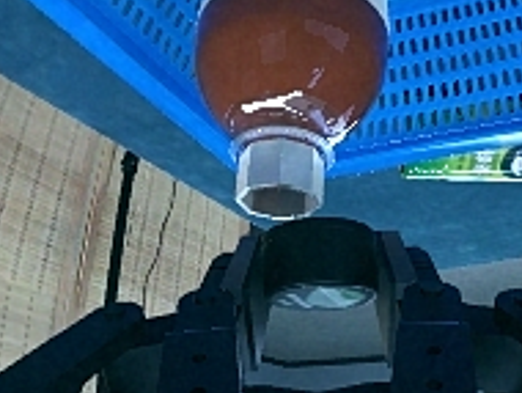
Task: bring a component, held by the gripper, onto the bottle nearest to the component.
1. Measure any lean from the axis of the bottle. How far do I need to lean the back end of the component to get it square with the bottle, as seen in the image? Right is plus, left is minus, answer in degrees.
-4°

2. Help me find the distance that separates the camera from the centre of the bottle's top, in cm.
15.9 cm

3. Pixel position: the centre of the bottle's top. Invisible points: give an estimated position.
(278, 202)

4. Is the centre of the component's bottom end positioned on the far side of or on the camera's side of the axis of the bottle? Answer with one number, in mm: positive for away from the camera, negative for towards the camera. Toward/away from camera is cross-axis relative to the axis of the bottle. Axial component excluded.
-6.7

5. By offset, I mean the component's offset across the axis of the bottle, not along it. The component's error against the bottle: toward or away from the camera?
Toward

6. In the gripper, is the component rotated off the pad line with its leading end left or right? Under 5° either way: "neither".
neither

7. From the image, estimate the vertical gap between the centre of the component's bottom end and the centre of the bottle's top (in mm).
12.9

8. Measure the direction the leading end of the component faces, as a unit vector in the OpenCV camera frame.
[-0.05, -0.93, 0.36]

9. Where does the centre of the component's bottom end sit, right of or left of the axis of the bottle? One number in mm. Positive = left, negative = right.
-11.7

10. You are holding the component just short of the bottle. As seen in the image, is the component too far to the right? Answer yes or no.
Yes

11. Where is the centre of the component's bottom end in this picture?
(319, 238)
